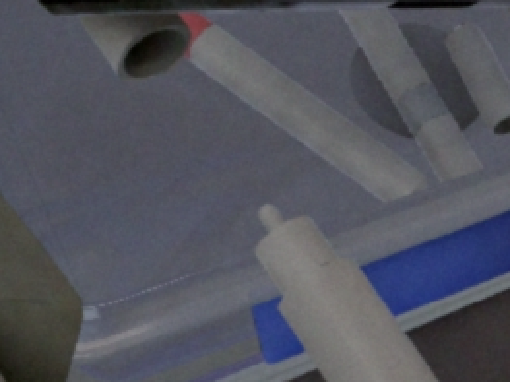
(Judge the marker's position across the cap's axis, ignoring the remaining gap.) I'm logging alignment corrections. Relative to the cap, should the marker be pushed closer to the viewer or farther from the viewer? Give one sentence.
It should be pushed closer to the viewer.
